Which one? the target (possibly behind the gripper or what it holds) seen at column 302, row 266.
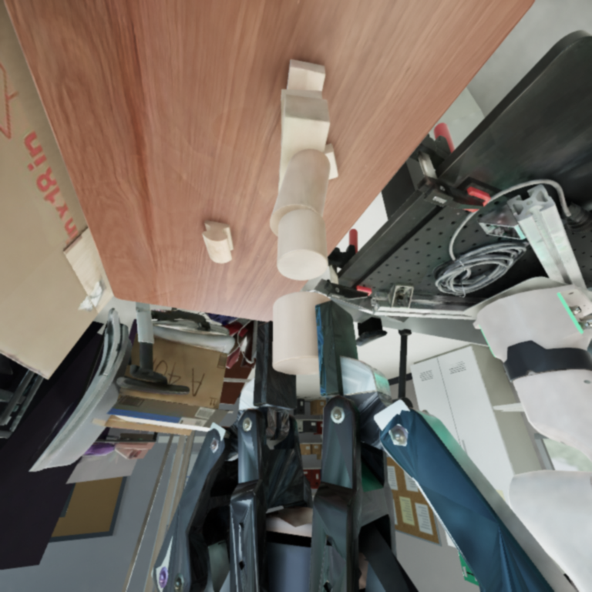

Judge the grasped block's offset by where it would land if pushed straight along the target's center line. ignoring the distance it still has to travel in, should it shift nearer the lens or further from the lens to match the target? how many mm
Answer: further from the lens, 7.0 mm

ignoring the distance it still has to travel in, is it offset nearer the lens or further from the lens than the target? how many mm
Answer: nearer the lens, 7.0 mm

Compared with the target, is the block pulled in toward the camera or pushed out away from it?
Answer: Pulled in
